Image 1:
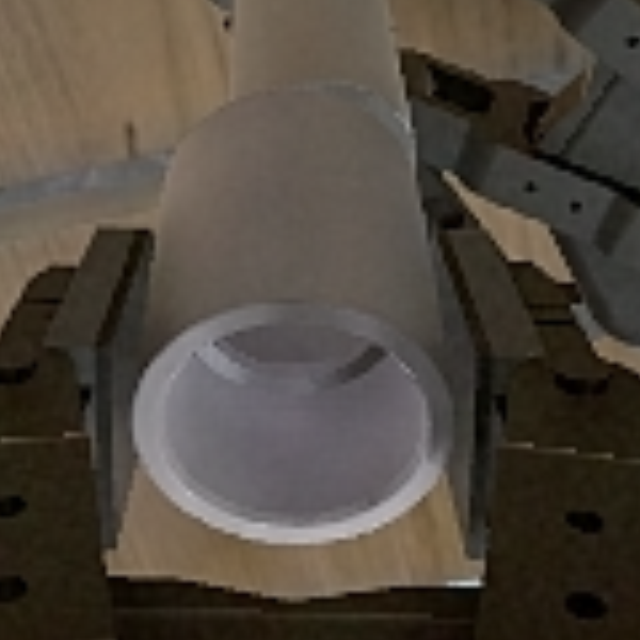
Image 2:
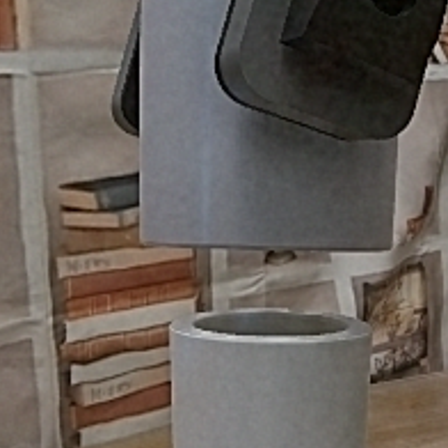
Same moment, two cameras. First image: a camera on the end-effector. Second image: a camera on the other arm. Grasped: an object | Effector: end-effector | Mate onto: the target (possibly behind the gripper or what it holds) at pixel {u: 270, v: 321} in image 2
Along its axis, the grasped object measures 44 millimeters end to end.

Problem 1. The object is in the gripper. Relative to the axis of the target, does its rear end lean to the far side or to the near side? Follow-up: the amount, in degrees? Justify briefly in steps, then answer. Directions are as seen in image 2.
If it were straight, the object would be seen about 86° from end-on
It's seen about 87° from end-on
Its rear end leans 87 - 86 = 1° to the far side, so its leading end points to the near side
=> far side, 1°
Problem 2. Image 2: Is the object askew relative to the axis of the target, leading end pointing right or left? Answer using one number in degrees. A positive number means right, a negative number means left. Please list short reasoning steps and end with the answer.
Leading end at (266, 243)
10 mm back along its center line: (268, 171)
If it were straight, that would be at (266, 171)
The difference has a component of 1.7 px right
At about 7.56 px/mm, that's 1.7 / 7.56 = 0.2 mm
Its rear end leans asin(0.2 / 10) = 1° that way, so its leading end points left
=> -1
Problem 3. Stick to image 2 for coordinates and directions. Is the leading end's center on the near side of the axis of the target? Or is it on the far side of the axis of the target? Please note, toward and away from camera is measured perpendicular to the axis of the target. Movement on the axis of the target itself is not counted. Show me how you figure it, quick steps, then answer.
Image 2: leading end at (266, 243), target at (270, 321)
Image 1: leading end at (290, 198), target at (320, 165)
Let g be the gap along the axis, d the offset away from image 2's camera, and s the offset to the right in image 2
s ≈ -0.6 mm
In image 2 it looks 10.8 mm out along the axis: 0.99 g + 0.16 d = 10.8
In image 1 it looks -4.4 mm across the axis (right is positive): -0.86 d + 0.51 s = -4.4
Solving: g = 10.1 mm, d = 4.8 mm
=> far side
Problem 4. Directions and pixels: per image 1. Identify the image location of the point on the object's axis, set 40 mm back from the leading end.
(292, 405)
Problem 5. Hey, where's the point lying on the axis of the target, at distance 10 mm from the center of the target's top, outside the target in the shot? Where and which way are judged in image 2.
(270, 247)
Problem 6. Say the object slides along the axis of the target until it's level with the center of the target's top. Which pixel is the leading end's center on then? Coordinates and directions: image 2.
(266, 316)
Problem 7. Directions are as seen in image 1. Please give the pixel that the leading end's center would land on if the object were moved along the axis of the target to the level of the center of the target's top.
(288, 157)
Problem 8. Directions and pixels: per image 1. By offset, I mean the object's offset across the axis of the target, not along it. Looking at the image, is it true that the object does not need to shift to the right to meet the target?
No
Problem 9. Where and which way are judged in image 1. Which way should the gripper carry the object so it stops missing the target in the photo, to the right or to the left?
It should carry it to the right.
